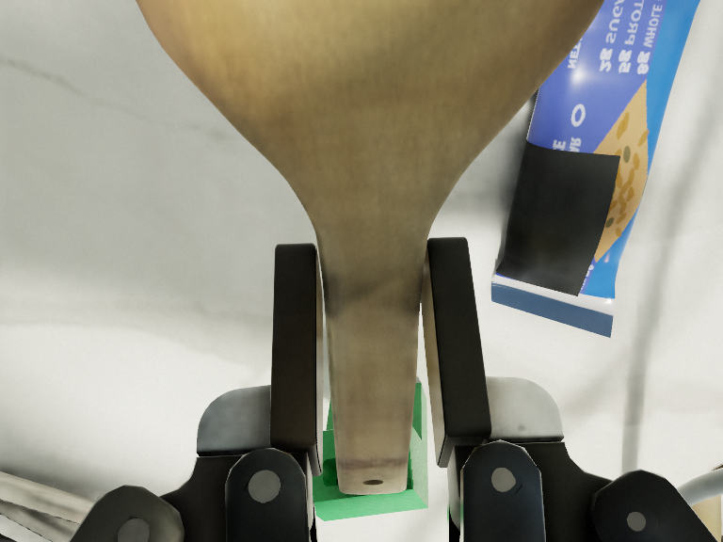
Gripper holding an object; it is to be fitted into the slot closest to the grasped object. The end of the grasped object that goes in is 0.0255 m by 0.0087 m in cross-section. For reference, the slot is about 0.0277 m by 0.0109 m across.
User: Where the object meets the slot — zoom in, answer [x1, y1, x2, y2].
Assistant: [200, 272, 470, 542]
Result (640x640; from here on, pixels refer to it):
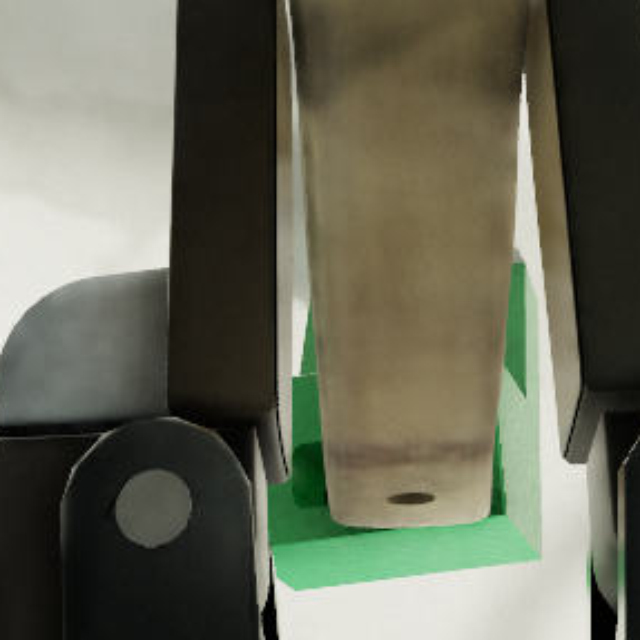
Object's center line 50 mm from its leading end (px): x=412, y=408
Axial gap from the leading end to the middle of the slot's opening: 1.1 mm
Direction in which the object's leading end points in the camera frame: [0.02, 0.51, 0.86]
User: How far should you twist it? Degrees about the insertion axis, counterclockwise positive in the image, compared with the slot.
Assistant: +2
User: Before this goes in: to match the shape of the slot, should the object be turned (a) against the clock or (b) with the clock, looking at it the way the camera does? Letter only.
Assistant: a
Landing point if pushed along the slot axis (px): x=414, y=504
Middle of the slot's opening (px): x=371, y=465
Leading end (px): x=412, y=502
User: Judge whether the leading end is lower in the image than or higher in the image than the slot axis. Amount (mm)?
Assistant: Lower, 6.8 mm
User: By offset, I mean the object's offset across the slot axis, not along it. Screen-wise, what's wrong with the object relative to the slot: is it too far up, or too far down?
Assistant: It's too far down on the screen.
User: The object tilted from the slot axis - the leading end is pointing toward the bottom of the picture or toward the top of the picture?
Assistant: Up
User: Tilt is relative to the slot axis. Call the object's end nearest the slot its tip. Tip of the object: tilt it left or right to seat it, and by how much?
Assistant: Right by 15°
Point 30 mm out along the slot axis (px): x=315, y=408
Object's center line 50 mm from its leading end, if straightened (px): x=317, y=403
